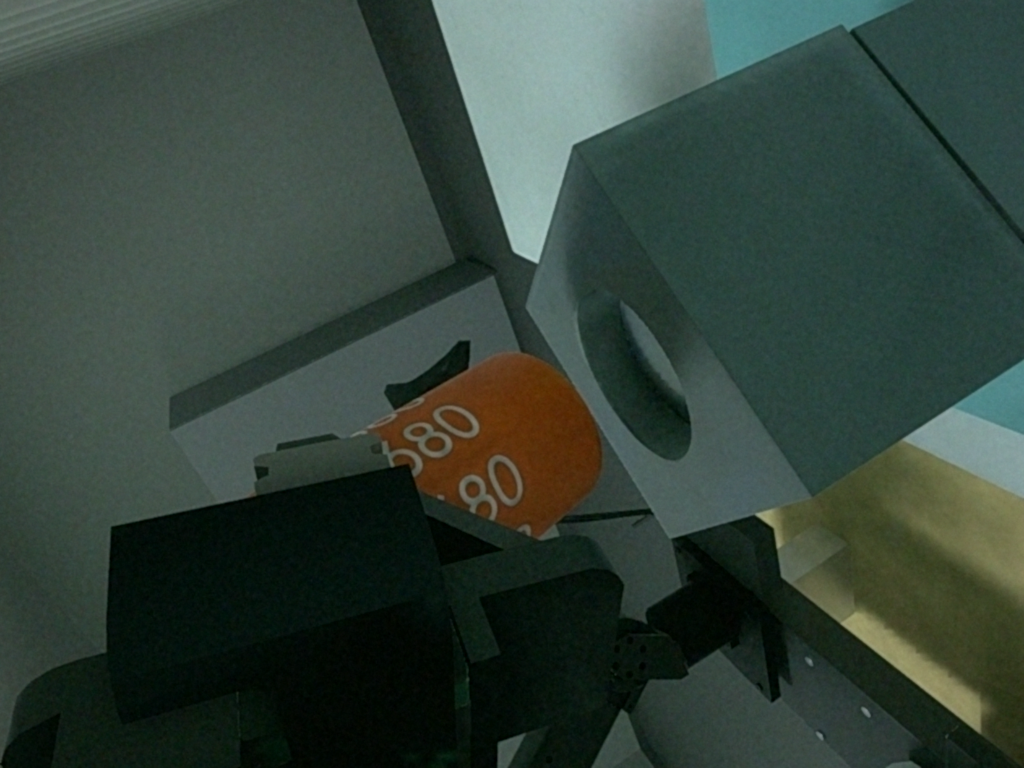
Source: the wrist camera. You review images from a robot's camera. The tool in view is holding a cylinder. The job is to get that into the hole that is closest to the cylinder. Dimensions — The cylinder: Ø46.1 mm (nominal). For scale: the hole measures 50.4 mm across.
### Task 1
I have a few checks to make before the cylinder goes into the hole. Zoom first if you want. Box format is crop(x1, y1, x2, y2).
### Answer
crop(340, 200, 740, 600)
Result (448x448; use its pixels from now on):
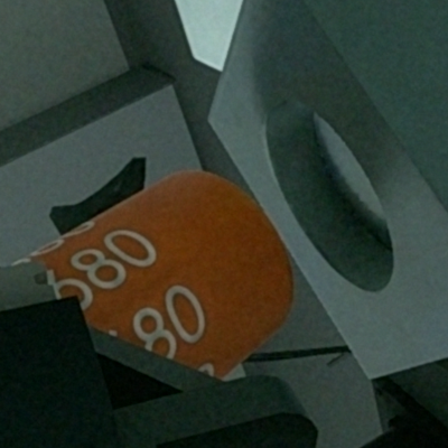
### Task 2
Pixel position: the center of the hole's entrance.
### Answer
(324, 197)
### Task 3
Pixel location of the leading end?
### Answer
(217, 256)
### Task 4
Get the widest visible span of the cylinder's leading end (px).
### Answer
189 px
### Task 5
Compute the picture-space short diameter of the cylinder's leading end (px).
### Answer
120 px
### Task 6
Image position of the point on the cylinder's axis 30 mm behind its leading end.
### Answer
(132, 316)
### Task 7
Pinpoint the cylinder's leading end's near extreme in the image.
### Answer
(273, 220)
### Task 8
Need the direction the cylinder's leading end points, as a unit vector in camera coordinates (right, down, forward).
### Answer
[0.65, -0.40, 0.64]
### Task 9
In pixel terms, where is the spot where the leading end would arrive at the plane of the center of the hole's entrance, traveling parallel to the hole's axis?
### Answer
(310, 205)
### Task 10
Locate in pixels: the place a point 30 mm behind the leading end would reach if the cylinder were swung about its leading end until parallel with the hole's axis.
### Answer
(109, 315)
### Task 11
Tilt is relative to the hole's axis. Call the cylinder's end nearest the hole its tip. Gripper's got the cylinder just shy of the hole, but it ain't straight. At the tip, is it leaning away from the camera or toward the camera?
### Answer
Away
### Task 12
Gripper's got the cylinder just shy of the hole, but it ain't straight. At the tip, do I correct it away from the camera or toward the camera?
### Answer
Toward
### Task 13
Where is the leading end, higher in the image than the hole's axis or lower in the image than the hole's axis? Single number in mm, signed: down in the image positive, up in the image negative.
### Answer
0.0
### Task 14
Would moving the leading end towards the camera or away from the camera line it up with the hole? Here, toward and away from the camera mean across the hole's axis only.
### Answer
Towards
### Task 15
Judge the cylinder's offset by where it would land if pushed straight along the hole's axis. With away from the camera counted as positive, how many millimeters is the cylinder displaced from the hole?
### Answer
10.7 mm
